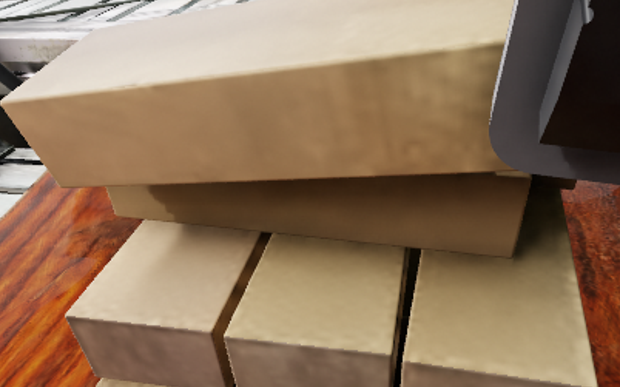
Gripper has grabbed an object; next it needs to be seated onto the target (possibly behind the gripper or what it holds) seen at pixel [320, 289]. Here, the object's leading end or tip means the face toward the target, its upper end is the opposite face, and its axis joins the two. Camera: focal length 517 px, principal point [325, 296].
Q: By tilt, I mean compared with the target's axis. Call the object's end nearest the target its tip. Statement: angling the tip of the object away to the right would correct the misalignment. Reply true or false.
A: false
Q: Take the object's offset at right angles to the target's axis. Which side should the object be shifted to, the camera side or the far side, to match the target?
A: The camera side, 11.4 mm.
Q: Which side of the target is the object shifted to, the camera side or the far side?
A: The far side, 11.4 mm.
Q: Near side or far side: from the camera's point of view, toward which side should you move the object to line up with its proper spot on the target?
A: Near side
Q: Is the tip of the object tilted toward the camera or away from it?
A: away
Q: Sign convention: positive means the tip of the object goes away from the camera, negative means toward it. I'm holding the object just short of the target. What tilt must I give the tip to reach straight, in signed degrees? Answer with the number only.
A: -5
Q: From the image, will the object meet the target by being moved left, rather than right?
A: No
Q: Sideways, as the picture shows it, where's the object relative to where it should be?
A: Too far left
